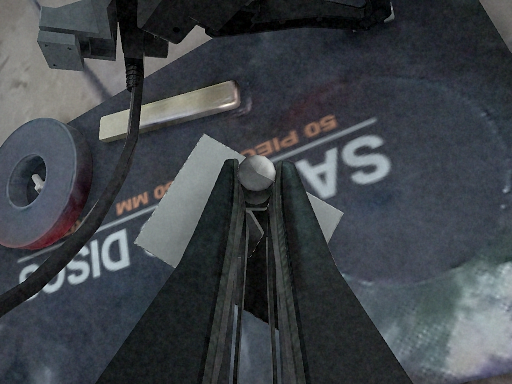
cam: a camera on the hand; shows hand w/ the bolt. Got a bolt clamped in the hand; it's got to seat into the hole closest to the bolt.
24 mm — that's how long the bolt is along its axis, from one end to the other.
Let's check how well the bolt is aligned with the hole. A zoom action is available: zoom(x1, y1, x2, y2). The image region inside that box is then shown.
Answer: zoom(160, 90, 350, 280)
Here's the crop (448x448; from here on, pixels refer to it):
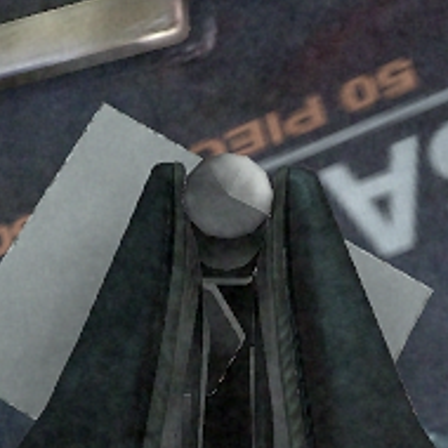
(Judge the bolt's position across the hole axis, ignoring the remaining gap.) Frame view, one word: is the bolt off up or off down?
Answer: up
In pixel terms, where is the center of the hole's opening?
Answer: (175, 334)
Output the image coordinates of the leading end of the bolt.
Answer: (224, 244)
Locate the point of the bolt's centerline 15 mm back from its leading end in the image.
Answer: (227, 216)
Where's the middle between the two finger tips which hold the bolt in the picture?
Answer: (224, 208)
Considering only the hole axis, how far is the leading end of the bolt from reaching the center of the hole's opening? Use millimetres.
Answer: Hard to tell from nearly end-on: roughly 0 to 6 mm. A look from the side would help.
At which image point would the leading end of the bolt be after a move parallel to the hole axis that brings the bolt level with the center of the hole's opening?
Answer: (224, 247)
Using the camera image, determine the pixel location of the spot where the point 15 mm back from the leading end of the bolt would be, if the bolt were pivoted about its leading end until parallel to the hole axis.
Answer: (226, 220)
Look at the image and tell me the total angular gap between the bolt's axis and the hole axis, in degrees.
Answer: 2
